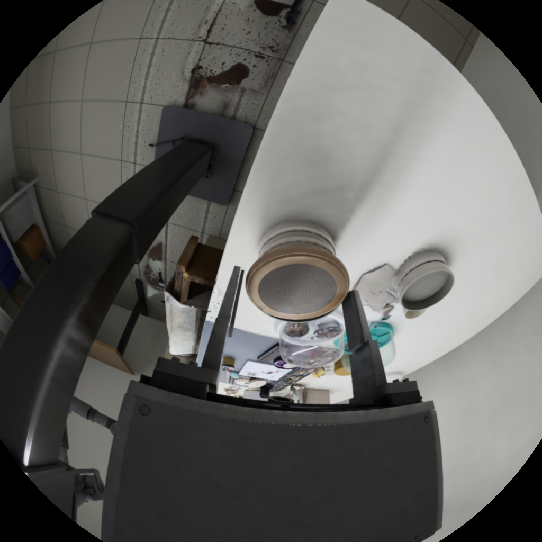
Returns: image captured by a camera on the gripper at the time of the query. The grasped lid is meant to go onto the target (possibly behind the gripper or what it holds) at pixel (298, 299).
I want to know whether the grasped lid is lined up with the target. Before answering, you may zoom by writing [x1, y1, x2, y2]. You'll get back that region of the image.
[190, 170, 410, 390]
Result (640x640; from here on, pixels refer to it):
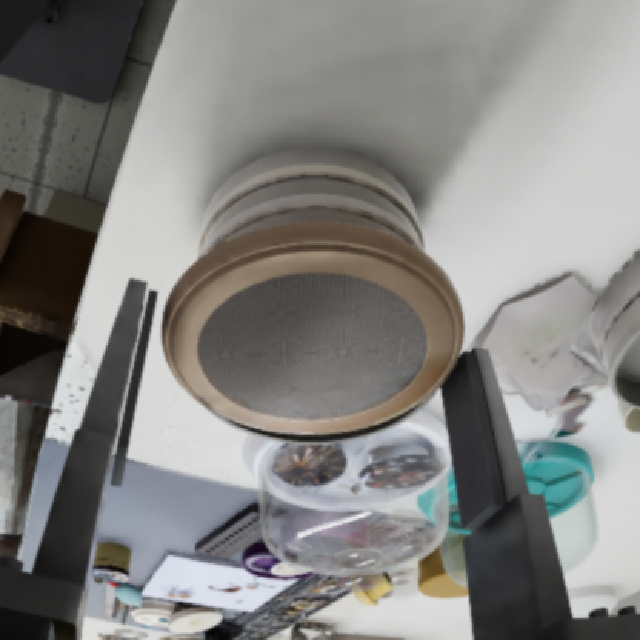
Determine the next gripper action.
Shift the grasped lid 0.6 mm right and 16.1 mm away from the camera. Then guide it straight on.
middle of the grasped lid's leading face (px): (312, 338)
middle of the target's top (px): (316, 376)
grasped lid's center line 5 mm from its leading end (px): (313, 355)
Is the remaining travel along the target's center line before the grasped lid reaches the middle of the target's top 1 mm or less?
yes
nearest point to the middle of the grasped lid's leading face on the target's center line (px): (316, 379)
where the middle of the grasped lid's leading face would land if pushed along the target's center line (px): (312, 336)
